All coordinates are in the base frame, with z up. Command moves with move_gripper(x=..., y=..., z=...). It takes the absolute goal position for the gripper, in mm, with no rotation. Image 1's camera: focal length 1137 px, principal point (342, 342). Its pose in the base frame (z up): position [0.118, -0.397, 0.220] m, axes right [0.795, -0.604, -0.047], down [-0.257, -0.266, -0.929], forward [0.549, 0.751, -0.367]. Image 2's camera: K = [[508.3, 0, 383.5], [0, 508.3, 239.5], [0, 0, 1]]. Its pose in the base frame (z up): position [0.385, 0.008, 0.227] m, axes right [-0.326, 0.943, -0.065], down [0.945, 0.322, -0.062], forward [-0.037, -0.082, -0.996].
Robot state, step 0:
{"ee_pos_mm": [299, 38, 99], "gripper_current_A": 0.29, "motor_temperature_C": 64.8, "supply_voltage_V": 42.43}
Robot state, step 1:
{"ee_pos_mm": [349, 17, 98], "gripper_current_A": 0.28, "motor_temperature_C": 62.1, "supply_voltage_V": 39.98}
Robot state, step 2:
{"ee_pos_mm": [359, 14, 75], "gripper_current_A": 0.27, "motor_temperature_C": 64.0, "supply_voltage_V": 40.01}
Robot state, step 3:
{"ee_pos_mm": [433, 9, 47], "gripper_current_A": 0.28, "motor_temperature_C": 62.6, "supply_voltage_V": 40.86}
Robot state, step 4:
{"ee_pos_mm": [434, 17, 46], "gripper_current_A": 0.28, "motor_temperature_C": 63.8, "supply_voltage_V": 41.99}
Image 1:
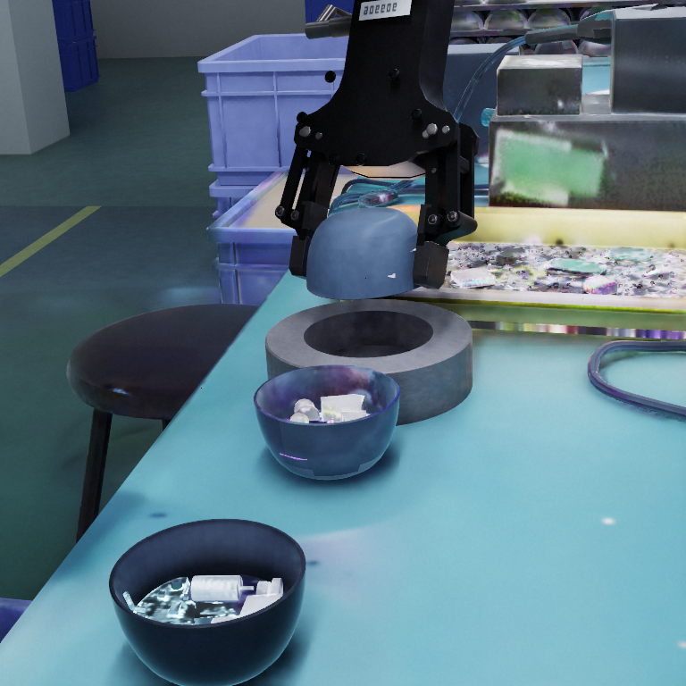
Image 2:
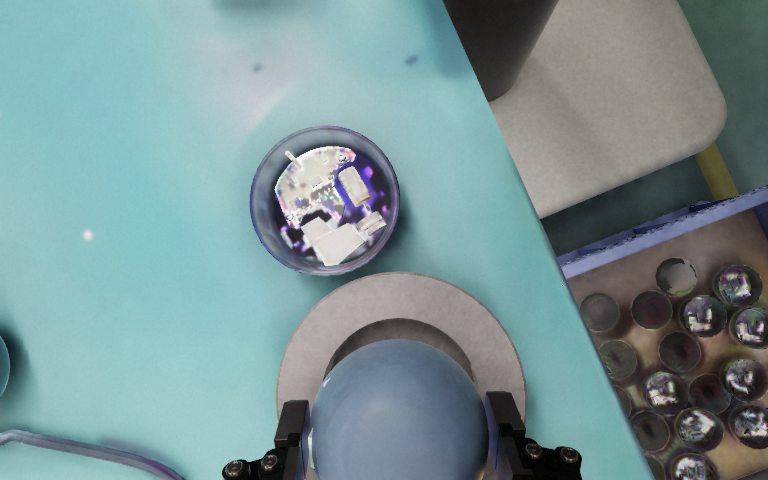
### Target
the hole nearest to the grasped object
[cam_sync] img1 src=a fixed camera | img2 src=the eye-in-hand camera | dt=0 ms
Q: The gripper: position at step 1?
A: [349, 17, 98]
